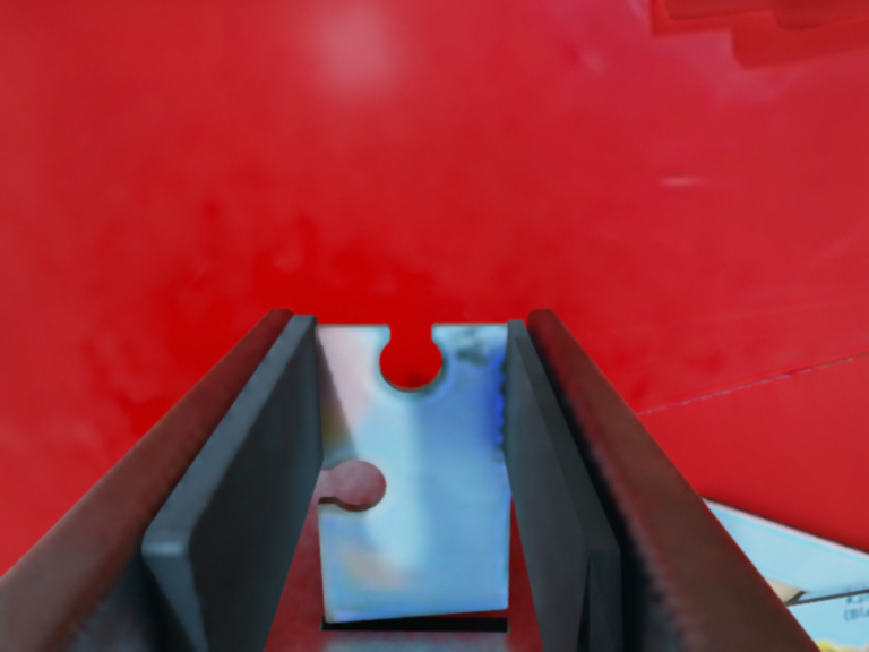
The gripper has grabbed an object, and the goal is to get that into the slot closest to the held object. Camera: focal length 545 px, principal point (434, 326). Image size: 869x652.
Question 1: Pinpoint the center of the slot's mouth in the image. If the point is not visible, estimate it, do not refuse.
(414, 624)
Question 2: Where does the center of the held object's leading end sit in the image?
(415, 615)
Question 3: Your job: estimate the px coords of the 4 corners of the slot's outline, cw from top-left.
(322, 615), (508, 617), (510, 632), (317, 630)
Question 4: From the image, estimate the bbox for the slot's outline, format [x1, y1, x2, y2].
[317, 615, 510, 632]
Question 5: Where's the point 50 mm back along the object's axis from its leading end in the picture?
(416, 325)
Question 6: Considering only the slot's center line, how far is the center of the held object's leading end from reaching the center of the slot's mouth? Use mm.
2 mm
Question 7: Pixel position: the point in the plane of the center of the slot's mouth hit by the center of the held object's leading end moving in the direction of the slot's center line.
(415, 626)
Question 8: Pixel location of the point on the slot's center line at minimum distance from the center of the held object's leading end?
(415, 613)
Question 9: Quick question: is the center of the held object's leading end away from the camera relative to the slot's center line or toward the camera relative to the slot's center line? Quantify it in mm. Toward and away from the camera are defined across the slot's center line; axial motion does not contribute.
0 mm
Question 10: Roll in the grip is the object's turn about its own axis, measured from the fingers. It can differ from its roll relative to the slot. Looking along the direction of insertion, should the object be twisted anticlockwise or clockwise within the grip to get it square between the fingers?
clockwise
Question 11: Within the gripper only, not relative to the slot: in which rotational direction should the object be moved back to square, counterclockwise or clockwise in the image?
Clockwise
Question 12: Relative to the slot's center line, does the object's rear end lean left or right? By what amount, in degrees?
0°
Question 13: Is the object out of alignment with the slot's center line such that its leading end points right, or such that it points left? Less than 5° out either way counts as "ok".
ok
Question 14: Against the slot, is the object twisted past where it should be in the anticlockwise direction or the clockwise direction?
anticlockwise
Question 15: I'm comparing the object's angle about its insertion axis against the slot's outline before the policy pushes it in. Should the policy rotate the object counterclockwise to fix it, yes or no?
No.
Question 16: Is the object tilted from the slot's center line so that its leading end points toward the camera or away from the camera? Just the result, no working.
away
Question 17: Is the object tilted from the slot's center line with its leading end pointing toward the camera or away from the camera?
away
